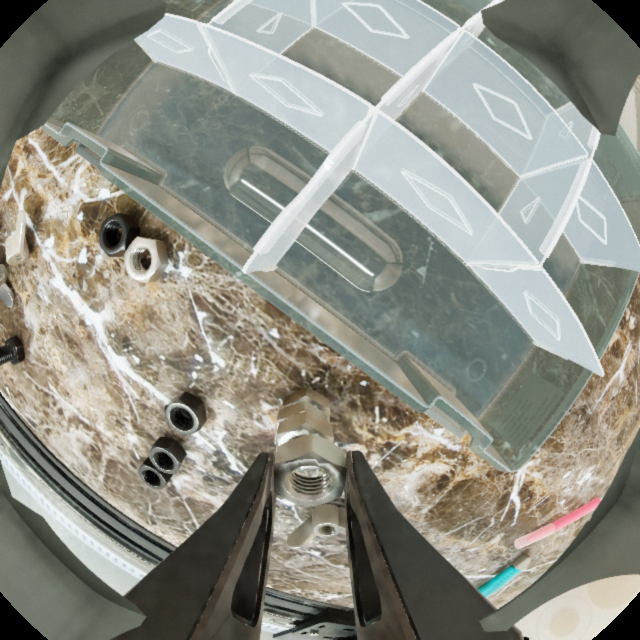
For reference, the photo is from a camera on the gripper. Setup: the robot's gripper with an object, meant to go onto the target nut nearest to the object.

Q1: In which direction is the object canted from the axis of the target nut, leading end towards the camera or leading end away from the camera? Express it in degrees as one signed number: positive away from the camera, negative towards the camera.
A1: -1

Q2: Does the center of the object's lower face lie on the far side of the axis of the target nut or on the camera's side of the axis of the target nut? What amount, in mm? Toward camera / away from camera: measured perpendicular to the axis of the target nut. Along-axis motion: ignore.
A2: 5.9 mm to the camera's side

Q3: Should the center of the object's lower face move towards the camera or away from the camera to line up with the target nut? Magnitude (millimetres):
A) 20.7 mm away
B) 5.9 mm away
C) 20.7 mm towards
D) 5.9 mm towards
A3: B
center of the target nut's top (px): [304, 451]
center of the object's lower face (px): [309, 461]
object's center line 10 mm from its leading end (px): [309, 479]
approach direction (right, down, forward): [-0.01, -0.19, 0.98]
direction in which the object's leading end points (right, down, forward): [-0.02, -0.20, 0.98]
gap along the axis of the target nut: 13.8 mm
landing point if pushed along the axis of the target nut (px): [310, 440]
